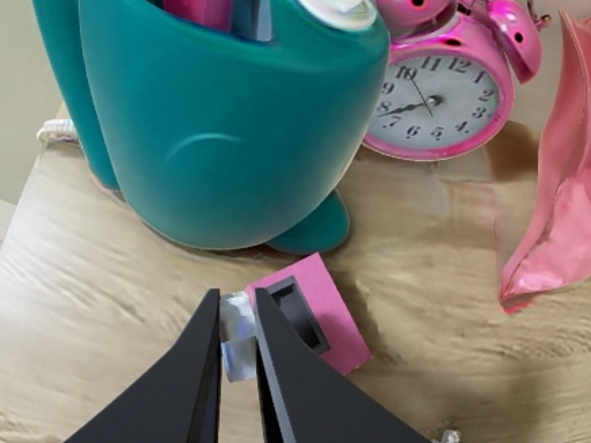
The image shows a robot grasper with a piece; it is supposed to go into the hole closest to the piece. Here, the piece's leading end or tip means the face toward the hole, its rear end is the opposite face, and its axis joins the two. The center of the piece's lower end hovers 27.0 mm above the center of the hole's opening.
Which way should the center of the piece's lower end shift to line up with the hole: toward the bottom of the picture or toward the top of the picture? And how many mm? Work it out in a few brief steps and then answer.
Leading end at [235, 333], hole at [296, 320]
Gap along the axis ≈ 27.0 mm
Pushed straight in, it lands at [231, 332]
Its miss has a component of 11.2 px toward the bottom of the picture
Scale that way ≈ 2.6 px/mm
Offset = 11.2 / 2.6 = 4.3 mm
Answer: 4.3 mm up

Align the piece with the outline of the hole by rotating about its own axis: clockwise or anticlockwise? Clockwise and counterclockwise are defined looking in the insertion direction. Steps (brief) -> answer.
Across its leading end, its midline runs from [218, 337] to [251, 330]
Matched to the hole, that would run from [219, 340] to [250, 327]
So it's rolled about 13° clockwise
Answer: Anticlockwise

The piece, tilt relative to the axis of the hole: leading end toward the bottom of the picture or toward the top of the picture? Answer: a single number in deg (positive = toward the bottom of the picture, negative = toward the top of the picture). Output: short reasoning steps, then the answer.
Leading end at [235, 333]
10 mm back along its center line: [241, 344]
If it were straight, that would be at [237, 334]
The difference has a component of 10.2 px toward the bottom of the picture
At about 3.52 px/mm, that's 10.2 / 3.52 = 2.9 mm
Its rear end leans asin(2.9 / 10) = 17° that way, so its leading end points toward the top of the picture
Answer: -17

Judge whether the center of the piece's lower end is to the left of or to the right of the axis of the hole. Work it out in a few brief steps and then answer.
Leading end at [235, 333], hole at [296, 320]
Gap along the axis ≈ 27.0 mm
Pushed straight in, it lands at [231, 332]
Its miss has a component of 65.9 px to the left
Scale that way ≈ 2.7 px/mm
Offset = 65.9 / 2.7 = 24.4 mm
Answer: Left

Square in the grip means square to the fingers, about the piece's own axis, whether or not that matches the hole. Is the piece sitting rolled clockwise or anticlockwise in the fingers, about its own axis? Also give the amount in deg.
8° anticlockwise
